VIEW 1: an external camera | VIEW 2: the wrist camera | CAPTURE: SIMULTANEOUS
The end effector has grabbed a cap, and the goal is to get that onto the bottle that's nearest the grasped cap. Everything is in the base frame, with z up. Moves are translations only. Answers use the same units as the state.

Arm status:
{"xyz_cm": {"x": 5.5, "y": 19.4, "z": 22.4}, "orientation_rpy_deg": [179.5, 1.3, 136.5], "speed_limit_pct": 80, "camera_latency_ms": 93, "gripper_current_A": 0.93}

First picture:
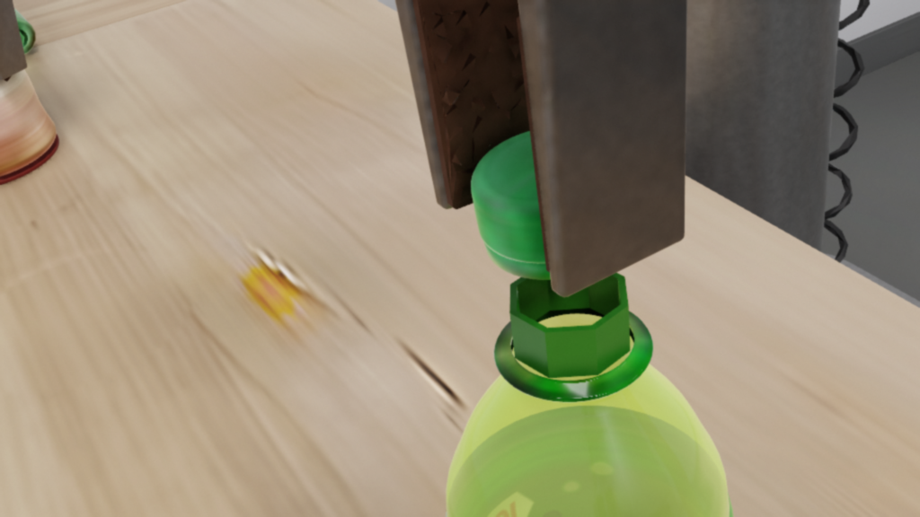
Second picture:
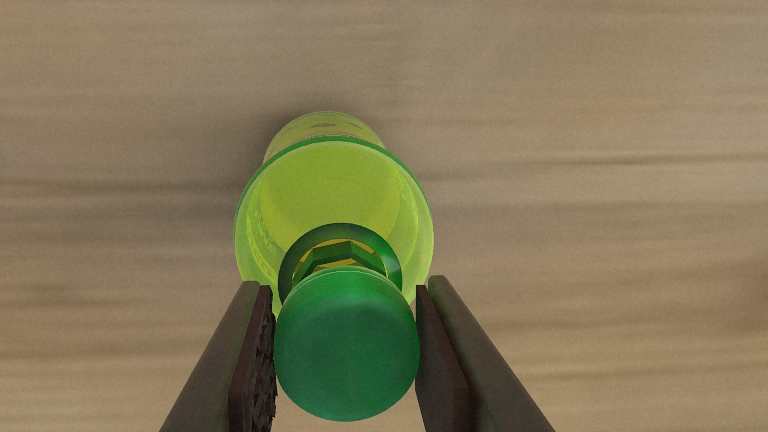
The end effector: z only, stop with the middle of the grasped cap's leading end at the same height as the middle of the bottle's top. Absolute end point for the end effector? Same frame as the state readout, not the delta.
{"x": 5.5, "y": 19.4, "z": 20.9}

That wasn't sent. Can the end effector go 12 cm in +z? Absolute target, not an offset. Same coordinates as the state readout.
{"x": 5.5, "y": 19.4, "z": 34.4}
